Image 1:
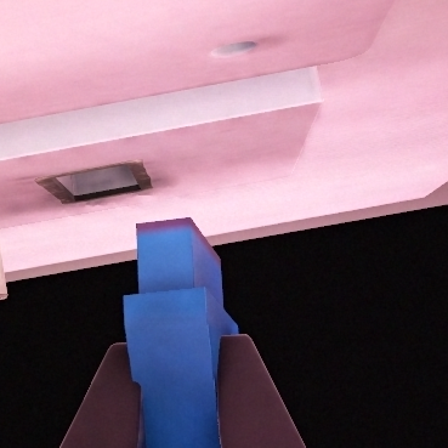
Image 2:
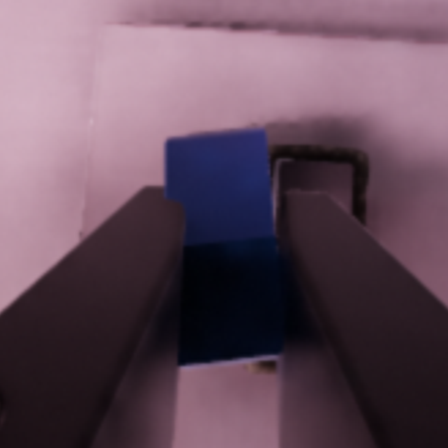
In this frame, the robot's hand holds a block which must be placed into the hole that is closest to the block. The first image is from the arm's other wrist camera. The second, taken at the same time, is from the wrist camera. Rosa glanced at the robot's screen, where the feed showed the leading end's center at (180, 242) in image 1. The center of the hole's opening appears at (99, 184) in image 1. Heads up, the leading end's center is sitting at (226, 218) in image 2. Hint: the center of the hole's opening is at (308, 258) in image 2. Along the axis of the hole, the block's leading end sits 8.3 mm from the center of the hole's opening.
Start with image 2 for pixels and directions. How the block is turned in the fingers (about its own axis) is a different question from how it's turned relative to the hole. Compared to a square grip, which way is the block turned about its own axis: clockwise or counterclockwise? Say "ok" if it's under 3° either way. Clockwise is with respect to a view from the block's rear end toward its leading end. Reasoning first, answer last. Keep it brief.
Across its leading end, its midline runs from (195, 222) to (258, 215)
Square in the fingers, that would run from (195, 217) to (258, 219)
So it's rolled about 8° counterclockwise
Final answer: Counterclockwise

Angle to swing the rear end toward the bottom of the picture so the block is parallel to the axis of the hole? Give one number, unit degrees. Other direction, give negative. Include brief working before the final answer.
Leading end at (226, 218)
20 mm back along its center line: (226, 277)
If it were straight, that would be at (202, 225)
The difference has a component of 52.4 px toward the bottom of the picture
At about 12.02 px/mm, that's 52.4 / 12.02 = 4.4 mm
Its rear end leans asin(4.4 / 20) = 13° that way, so its leading end points toward the top of the picture
Final answer: -13

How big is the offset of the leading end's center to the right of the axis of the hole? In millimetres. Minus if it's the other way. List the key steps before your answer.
Leading end at (226, 218), hole at (308, 258)
Gap along the axis ≈ 8.3 mm
Pushed straight in, it lands at (234, 216)
Its miss has a component of 73.9 px left
Scale that way ≈ 9.19 px/mm
Offset = 73.9 / 9.19 = 8.0 mm
Final answer: -8.0

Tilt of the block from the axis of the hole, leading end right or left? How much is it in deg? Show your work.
Leading end at (226, 218)
20 mm back along its center line: (226, 277)
If it were straight, that would be at (202, 225)
The difference has a component of 23.8 px right
At about 11.6 px/mm, that's 23.8 / 11.6 = 2.1 mm
Its rear end leans asin(2.1 / 20) = 6° that way, so its leading end points left
Final answer: 6° left

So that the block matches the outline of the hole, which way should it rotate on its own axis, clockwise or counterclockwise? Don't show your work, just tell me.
Clockwise

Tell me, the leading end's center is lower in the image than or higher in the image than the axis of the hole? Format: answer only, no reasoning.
Higher
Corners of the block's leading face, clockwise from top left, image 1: (135, 223), (190, 216), (220, 258), (171, 264)
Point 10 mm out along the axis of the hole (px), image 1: (113, 265)
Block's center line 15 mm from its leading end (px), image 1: (187, 363)
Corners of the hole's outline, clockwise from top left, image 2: (274, 157), (355, 163), (343, 361), (260, 355)
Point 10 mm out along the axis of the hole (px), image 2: (304, 264)
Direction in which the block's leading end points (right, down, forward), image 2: [-0.07, -0.02, 1.00]
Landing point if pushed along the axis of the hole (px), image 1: (168, 176)
